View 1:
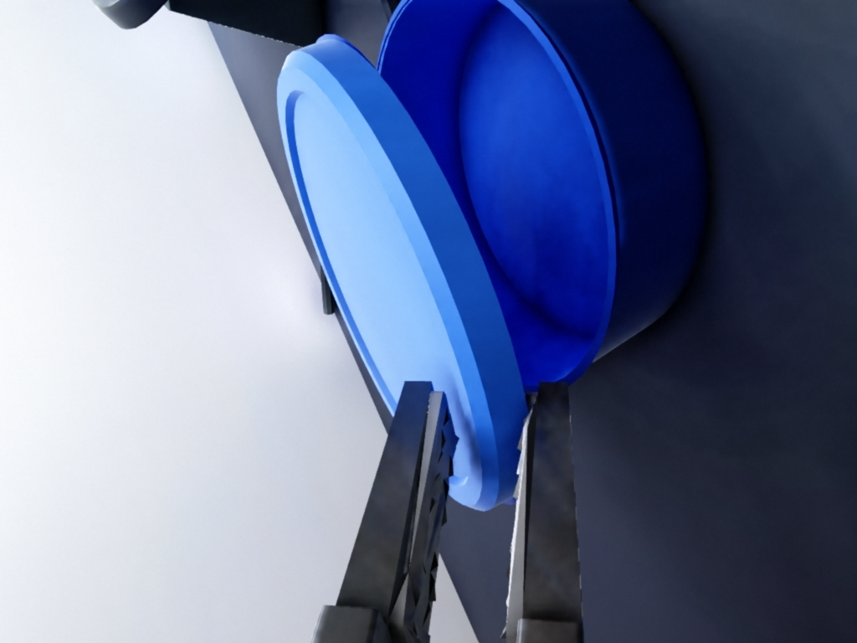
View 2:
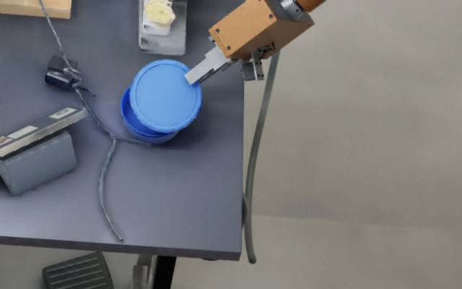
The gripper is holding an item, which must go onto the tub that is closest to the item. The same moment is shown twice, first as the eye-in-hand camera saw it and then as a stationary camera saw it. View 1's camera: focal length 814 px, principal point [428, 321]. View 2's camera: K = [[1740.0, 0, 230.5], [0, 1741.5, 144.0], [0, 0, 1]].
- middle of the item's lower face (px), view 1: [408, 278]
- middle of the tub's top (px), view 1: [472, 193]
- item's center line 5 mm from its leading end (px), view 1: [385, 288]
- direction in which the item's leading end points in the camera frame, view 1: [0.89, -0.38, 0.23]
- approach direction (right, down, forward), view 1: [0.86, -0.32, 0.41]
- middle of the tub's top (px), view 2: [153, 106]
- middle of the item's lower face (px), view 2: [165, 96]
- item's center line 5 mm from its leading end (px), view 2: [166, 95]
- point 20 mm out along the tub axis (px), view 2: [155, 98]
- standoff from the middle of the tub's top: 23.0 mm
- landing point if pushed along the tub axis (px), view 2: [164, 105]
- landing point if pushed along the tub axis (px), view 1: [503, 246]
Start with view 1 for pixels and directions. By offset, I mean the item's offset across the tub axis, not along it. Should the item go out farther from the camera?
Yes
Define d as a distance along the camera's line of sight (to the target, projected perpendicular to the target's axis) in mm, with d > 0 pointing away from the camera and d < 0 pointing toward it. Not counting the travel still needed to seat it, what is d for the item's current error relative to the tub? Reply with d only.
-5.9
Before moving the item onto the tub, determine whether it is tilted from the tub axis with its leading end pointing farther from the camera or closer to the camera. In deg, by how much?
closer, 10.4 degrees
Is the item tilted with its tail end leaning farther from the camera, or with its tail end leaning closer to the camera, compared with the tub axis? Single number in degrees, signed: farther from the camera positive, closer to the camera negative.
10.4
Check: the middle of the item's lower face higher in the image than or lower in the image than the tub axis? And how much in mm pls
lower, 12.7 mm
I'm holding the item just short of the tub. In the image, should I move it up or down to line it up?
up
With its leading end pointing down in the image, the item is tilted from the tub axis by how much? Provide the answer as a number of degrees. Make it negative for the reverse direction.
-3.9
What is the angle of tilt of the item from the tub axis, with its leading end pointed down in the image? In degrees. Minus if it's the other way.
-3.9
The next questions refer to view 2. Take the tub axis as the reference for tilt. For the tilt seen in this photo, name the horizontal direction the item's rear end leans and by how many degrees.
Right, 1.7°
